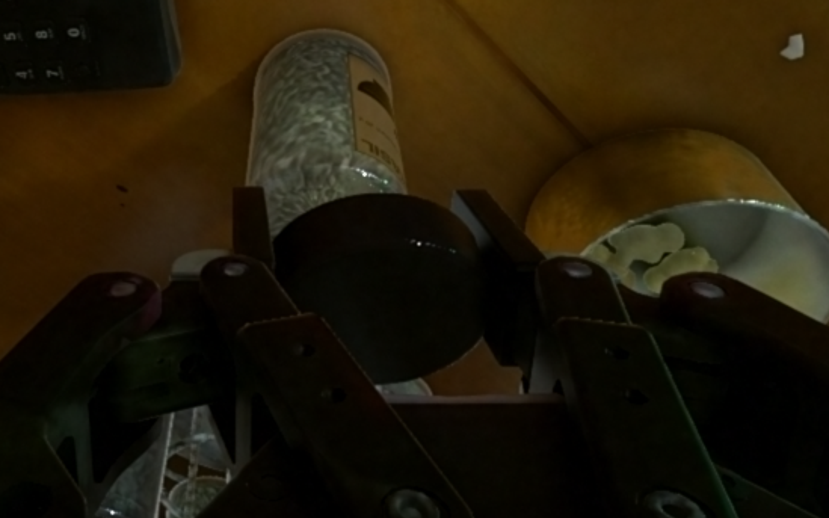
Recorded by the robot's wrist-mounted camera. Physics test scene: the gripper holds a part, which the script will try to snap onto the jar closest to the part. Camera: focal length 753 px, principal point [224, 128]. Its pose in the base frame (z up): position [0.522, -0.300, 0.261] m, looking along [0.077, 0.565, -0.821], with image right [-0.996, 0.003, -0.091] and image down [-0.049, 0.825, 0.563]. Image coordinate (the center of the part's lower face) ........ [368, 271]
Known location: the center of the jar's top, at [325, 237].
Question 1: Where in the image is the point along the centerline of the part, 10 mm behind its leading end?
[376, 309]
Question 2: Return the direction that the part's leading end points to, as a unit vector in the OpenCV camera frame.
[0.01, -0.61, 0.79]
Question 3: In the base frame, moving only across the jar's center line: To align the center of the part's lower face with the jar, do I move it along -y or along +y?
+y
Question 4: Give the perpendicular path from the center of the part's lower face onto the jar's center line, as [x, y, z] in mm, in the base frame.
[7.3, 16.5, 0.0]
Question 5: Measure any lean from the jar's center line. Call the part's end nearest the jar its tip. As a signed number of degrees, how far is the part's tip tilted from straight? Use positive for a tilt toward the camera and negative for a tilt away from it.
+4°
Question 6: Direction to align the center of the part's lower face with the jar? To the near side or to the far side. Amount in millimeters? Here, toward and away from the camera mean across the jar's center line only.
15.4 mm to the far side
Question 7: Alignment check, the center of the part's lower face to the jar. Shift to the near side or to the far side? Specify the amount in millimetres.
15.4 mm to the far side
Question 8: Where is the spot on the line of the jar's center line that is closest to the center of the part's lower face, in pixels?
[327, 322]
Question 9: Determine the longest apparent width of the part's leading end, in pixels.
218
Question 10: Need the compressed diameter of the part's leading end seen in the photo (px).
145
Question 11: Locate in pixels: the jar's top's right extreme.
[415, 234]
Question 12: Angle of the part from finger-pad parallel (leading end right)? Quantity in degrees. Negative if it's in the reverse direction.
0
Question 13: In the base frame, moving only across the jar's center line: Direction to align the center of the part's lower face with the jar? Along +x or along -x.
+x
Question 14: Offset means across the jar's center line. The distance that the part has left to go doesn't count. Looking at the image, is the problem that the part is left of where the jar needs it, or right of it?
It's right of it.
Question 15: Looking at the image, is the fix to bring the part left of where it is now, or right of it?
The fix is to bring it left.
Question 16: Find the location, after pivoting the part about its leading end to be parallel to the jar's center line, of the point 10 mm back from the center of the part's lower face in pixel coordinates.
[372, 307]
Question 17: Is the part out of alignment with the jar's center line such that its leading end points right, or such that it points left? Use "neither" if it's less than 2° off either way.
left
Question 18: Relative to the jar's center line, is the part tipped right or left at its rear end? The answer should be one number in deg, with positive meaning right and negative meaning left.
4
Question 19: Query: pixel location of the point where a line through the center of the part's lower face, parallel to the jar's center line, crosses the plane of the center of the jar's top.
[361, 188]
